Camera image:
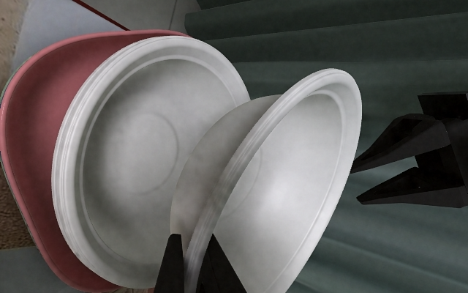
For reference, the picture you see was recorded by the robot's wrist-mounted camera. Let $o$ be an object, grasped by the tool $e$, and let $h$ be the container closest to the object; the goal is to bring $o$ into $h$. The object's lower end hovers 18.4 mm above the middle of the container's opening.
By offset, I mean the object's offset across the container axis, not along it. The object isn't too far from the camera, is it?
Yes, it is.

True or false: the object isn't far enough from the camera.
False

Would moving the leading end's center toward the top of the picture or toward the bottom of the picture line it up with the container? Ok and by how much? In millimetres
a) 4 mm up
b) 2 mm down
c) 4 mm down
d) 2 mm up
d

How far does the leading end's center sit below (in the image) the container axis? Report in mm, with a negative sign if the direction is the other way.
2

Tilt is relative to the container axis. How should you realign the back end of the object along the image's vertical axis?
Tilt it up

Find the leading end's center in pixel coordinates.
(229, 177)

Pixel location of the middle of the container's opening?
(192, 164)

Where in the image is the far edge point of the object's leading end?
(260, 184)

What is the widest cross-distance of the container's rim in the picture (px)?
238

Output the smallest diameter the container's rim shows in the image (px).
171

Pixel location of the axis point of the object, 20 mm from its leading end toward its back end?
(257, 193)

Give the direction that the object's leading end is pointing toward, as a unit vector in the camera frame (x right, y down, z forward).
[-0.74, -0.36, 0.56]

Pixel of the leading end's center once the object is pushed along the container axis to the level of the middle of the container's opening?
(205, 171)
